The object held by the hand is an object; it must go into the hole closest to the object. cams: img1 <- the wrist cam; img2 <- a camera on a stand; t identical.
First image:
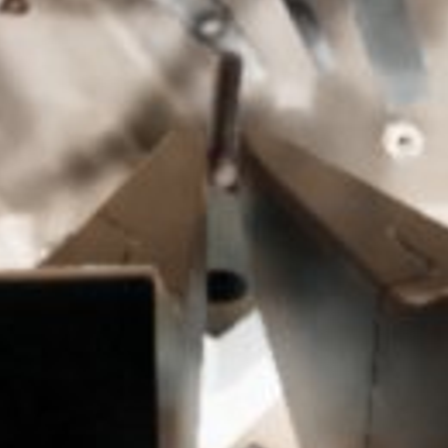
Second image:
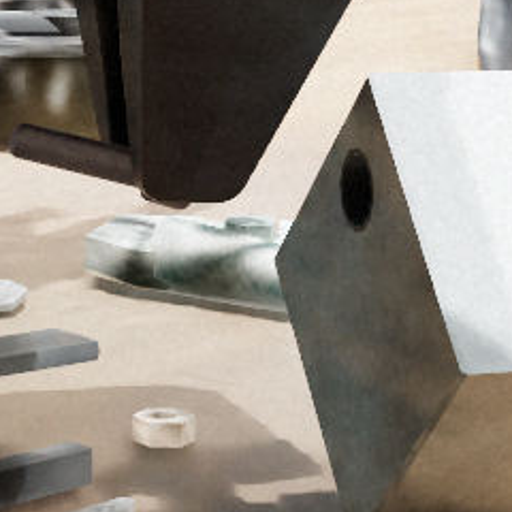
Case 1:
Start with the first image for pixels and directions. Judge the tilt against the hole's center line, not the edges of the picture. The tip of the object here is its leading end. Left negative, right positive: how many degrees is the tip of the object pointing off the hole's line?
-4°

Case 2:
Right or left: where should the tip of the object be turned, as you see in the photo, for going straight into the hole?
right

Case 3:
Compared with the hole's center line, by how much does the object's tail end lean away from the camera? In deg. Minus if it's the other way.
-14

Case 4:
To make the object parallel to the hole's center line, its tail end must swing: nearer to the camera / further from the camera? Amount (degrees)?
Further, 14 degrees

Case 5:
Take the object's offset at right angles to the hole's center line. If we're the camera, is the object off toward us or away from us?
toward us

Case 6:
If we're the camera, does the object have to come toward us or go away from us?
away from us
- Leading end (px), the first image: [216, 175]
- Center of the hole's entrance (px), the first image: [218, 285]
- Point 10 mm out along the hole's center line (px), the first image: [218, 228]
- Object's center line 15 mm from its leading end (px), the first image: [225, 89]
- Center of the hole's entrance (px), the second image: [356, 190]
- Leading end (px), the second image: [190, 181]
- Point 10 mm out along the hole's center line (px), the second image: [271, 193]
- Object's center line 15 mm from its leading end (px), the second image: [60, 150]
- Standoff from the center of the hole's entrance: 20 mm
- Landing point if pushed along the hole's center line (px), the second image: [359, 175]
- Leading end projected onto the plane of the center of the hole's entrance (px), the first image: [215, 292]
